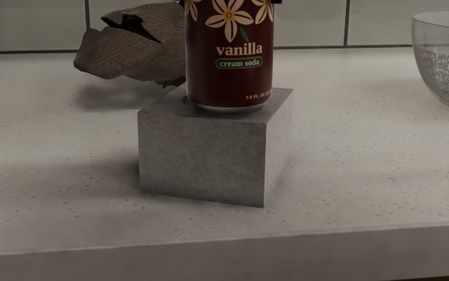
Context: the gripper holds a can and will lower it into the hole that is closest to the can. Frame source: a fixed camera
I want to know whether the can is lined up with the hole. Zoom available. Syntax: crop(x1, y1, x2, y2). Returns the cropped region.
crop(90, 0, 300, 210)
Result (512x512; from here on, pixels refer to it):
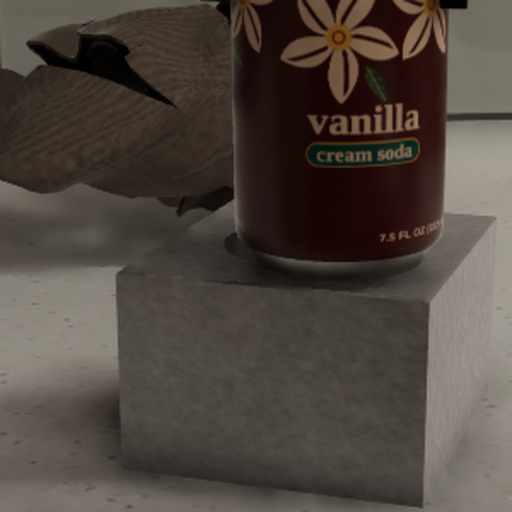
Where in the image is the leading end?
[339, 258]
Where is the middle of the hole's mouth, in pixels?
[323, 243]
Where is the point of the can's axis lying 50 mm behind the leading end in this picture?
[340, 77]
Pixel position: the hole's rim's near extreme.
[322, 269]
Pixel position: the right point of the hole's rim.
[422, 244]
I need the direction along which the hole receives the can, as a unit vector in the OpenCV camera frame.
[-0.01, 0.95, 0.31]
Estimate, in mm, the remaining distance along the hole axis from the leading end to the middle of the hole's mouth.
1 mm
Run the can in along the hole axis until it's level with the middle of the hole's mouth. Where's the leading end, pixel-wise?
[339, 263]
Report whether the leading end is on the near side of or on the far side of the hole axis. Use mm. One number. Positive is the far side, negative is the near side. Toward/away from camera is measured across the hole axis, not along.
-22
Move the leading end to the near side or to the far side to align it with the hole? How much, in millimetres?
Far side, 22 mm
